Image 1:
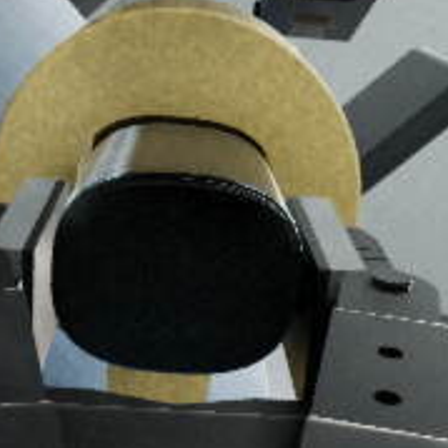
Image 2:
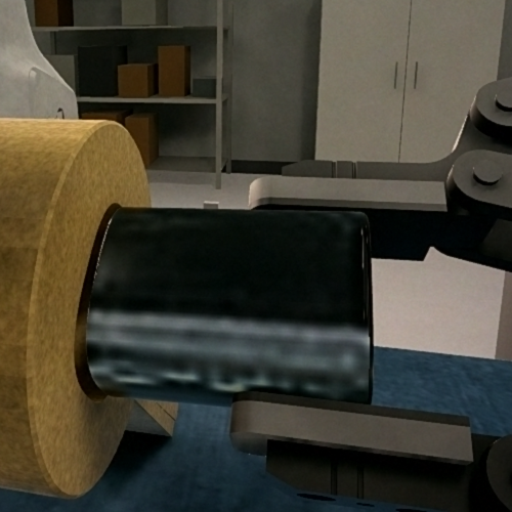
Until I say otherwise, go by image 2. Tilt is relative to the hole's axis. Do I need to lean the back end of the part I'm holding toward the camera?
No.

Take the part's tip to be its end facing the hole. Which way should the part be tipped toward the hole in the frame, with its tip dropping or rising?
rising
